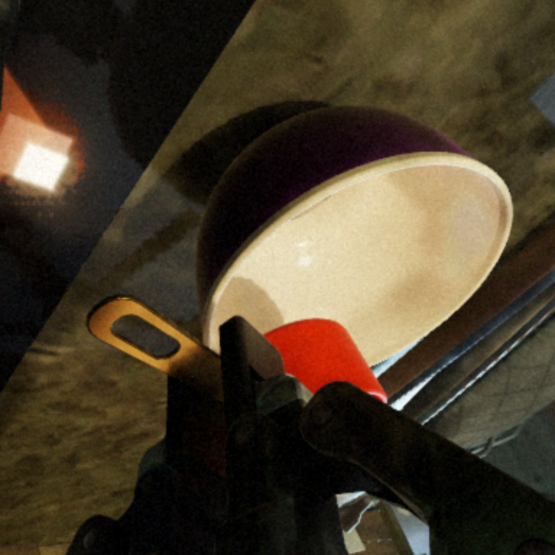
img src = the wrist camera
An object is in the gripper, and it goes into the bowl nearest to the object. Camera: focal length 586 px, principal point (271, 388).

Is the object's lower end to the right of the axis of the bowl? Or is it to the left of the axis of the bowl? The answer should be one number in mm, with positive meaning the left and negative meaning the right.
+35.0

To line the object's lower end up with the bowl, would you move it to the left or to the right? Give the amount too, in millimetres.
Right, 35.0 mm

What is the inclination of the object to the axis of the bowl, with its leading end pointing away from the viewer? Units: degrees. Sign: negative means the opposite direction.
-2.6

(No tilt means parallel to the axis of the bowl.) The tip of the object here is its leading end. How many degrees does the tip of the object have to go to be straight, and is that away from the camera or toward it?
2.6°, away from the camera

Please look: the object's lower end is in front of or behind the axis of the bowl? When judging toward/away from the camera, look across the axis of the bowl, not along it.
Behind

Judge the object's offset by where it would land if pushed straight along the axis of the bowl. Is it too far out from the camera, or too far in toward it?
Too far out from the camera, 7.1 mm.
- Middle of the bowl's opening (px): (360, 298)
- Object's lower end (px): (280, 359)
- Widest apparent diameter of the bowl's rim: 329 px
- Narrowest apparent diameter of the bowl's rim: 168 px
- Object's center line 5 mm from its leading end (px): (286, 370)
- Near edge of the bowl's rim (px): (327, 197)
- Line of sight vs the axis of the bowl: 59.5°
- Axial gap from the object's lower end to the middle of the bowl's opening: 3.7 mm
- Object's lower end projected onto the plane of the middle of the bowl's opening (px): (276, 351)
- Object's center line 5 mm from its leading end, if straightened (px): (285, 370)
